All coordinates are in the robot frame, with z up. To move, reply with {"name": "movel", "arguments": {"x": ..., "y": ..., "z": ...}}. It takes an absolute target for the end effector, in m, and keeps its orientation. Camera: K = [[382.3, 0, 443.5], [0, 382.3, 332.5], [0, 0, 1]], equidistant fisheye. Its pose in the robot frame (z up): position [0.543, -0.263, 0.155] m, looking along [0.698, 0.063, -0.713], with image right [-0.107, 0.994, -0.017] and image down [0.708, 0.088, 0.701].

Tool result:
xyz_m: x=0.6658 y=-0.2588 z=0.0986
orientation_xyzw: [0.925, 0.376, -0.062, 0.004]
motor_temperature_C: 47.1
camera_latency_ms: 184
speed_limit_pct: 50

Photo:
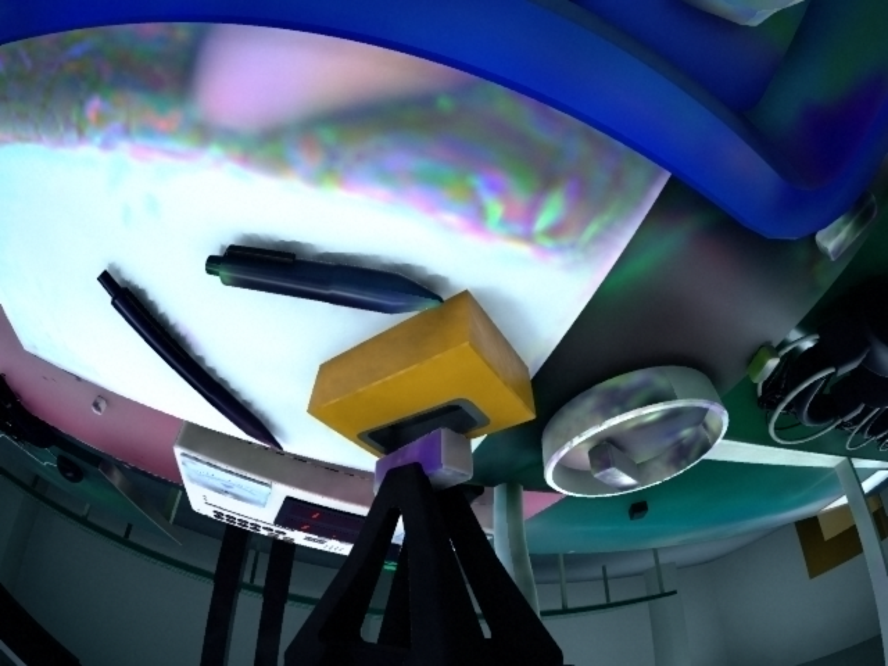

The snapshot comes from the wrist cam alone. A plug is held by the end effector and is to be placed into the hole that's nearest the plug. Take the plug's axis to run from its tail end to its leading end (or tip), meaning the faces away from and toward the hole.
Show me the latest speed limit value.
50%
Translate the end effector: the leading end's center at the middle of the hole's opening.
{"name": "movel", "arguments": {"x": 0.6572, "y": -0.2594, "z": 0.0963}}
